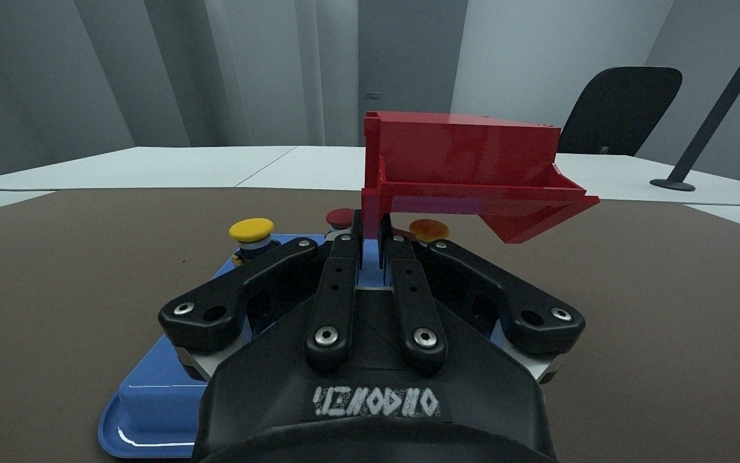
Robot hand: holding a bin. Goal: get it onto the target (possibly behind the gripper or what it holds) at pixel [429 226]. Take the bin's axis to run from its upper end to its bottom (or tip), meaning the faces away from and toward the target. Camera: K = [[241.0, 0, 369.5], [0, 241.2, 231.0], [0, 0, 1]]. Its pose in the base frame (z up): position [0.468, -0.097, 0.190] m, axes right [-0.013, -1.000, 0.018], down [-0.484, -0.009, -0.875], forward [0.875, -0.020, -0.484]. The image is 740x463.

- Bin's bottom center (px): (422, 203)
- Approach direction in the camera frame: [-0.02, 0.87, 0.48]
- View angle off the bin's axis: 69°
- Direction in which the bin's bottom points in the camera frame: [-0.04, 0.88, 0.48]
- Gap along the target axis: 2.25 cm
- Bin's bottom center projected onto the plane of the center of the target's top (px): (419, 224)
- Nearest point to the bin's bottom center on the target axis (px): (432, 204)
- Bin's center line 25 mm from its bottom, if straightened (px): (425, 177)
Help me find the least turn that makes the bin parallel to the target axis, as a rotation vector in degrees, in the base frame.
[-1, 0, 0]
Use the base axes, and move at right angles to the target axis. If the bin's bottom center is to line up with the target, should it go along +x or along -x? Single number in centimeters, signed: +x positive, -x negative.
-0.28
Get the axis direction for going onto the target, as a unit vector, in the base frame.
[0.00, 0.00, -1.00]
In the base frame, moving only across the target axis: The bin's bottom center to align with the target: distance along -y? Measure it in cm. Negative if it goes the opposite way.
0.93
